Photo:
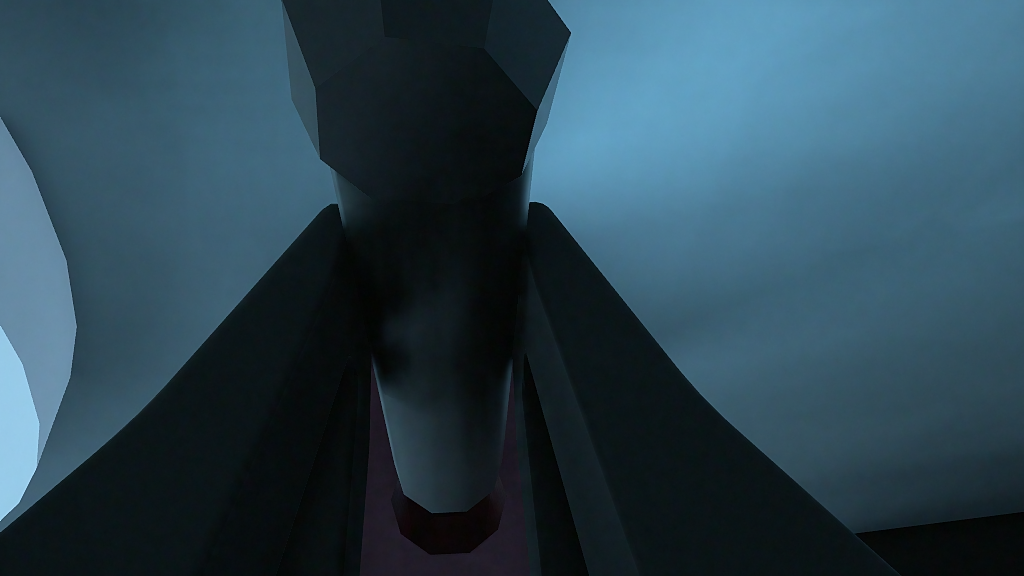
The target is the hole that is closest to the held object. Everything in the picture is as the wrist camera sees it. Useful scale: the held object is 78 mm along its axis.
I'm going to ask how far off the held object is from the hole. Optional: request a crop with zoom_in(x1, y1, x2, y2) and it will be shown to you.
zoom_in(220, 126, 670, 576)
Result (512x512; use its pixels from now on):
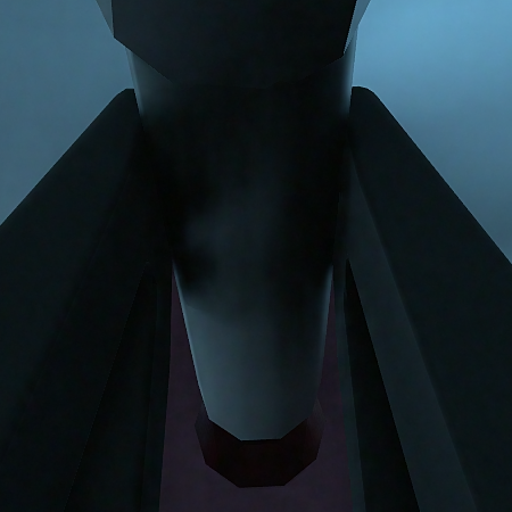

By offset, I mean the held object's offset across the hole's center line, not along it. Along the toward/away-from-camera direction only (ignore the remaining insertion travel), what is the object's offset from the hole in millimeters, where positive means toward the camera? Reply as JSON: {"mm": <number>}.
{"mm": 3.3}

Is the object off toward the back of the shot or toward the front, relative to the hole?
Toward the front

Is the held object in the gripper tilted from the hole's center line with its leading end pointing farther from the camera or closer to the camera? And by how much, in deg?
0 degrees

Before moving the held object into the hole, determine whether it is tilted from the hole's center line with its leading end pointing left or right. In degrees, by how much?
1 degree right

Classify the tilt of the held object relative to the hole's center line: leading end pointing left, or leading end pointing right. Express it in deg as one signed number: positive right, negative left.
1
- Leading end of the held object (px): (260, 381)
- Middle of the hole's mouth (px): (260, 422)
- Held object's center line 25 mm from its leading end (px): (257, 286)
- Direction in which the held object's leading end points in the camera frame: [-0.06, 0.60, 0.80]
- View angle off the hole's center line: 20 degrees
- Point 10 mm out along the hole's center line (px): (260, 398)
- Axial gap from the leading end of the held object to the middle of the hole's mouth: 23.8 mm
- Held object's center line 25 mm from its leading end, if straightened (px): (260, 285)
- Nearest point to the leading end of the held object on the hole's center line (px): (260, 358)
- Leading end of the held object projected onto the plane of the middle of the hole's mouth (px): (260, 443)
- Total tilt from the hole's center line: 1 degree
